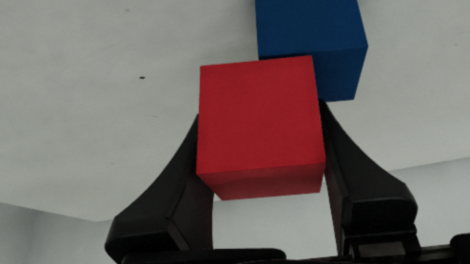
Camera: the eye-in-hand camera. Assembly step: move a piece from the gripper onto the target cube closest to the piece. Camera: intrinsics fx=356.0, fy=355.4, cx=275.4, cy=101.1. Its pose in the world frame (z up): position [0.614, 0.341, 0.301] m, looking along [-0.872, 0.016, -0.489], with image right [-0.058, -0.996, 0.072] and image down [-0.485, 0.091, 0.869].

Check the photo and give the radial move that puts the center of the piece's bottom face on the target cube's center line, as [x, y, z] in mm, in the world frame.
[-1.7, -25.9, 0.0]

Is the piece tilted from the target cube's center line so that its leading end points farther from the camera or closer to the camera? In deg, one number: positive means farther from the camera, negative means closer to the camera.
-2

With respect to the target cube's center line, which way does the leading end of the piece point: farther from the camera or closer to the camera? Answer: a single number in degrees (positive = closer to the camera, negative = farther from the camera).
2

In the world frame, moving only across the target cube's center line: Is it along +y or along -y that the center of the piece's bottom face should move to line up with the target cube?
-y

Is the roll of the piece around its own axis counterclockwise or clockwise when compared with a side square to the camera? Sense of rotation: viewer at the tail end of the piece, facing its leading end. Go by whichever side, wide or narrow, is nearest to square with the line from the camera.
Counterclockwise

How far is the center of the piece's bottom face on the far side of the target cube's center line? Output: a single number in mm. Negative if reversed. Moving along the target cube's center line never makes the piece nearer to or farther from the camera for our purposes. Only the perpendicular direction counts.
-2.2

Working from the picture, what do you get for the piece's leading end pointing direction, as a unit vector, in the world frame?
[0.04, -0.01, -1.00]
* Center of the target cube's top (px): [311, 81]
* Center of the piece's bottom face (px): [261, 87]
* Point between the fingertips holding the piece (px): [263, 124]
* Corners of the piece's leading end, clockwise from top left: [199, 64], [312, 54], [309, 104], [221, 112]
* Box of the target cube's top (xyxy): [257, 46, 369, 108]
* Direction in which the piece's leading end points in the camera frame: [-0.07, -0.89, 0.46]
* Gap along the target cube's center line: 1.7 mm
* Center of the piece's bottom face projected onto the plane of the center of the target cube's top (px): [260, 84]
